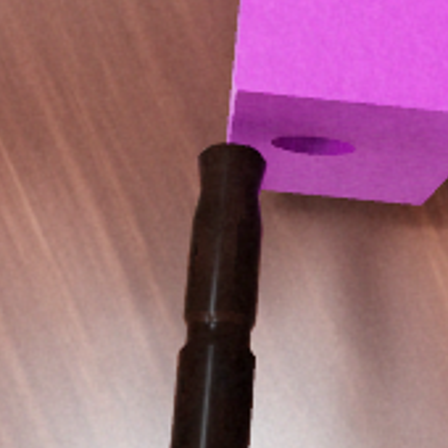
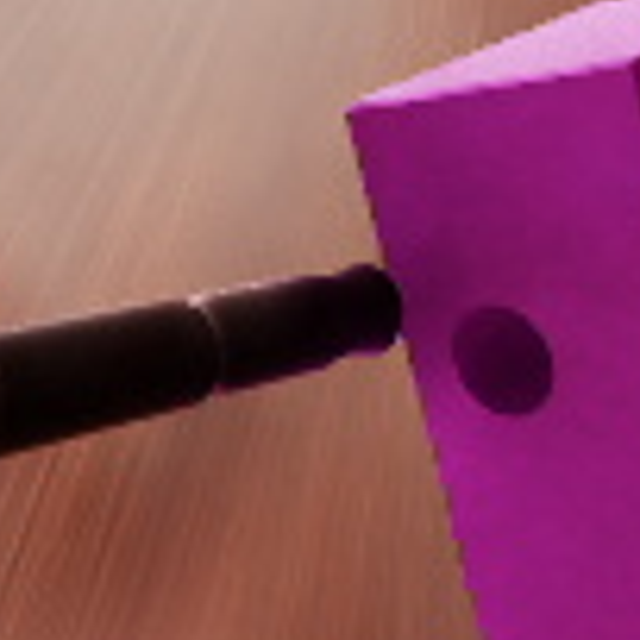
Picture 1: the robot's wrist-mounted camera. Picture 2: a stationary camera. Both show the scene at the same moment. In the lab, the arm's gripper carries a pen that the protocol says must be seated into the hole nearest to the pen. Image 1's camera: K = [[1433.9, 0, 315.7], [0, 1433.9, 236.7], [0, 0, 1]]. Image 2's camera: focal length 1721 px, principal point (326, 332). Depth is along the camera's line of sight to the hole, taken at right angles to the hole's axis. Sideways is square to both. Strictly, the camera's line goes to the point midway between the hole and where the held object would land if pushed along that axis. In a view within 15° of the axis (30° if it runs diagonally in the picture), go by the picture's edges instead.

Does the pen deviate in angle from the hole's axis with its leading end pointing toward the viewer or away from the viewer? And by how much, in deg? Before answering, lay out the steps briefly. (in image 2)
If it were straight, the pen would be seen about 43° from end-on
It's seen about 39° from end-on
Its rear end leans 43 - 39 = 4° toward the viewer, so its leading end points away from the viewer
Final answer: 4° away

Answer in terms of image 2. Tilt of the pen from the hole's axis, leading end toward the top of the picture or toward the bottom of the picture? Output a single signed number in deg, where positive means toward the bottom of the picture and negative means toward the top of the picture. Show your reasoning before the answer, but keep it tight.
Leading end at (372, 307)
30 mm back along its center line: (120, 366)
If it were straight, that would be at (133, 440)
The difference has a component of 68.9 px toward the top of the picture
At about 13.48 px/mm, that's 68.9 / 13.48 = 5.1 mm
Its rear end leans asin(5.1 / 30) = 10° that way, so its leading end points toward the bottom of the picture
Final answer: 10

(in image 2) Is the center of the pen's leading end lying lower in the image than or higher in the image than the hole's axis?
higher

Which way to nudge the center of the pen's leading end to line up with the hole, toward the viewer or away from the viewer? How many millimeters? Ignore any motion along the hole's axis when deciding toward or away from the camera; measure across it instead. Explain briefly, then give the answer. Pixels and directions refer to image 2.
Image 2: leading end at (372, 307), hole at (501, 361)
Image 1: leading end at (232, 154), hole at (313, 145)
Let g be the gap along the axis, d the offset away from image 2's camera, and s the offset downward in image 2
s ≈ -9.7 mm
In image 2 it looks 6.8 mm out along the axis: 0.64 g + 0.77 d + 0.04 s = 6.8
In image 1 it looks 1.8 mm out along the axis: 0.98 g + 0.07 d + 0.2 s = 1.8
Solving: g = 3.3 mm, d = 6.6 mm
Final answer: 6.6 mm toward

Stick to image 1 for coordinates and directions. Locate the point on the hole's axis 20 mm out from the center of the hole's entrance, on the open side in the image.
(299, 309)

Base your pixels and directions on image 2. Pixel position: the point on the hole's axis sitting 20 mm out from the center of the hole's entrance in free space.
(362, 452)

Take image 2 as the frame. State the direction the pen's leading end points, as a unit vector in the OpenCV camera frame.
[0.64, -0.16, 0.75]

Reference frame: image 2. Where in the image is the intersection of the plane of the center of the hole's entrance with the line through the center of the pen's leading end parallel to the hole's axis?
(395, 295)

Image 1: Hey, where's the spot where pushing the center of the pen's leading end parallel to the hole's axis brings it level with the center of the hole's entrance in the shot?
(235, 125)
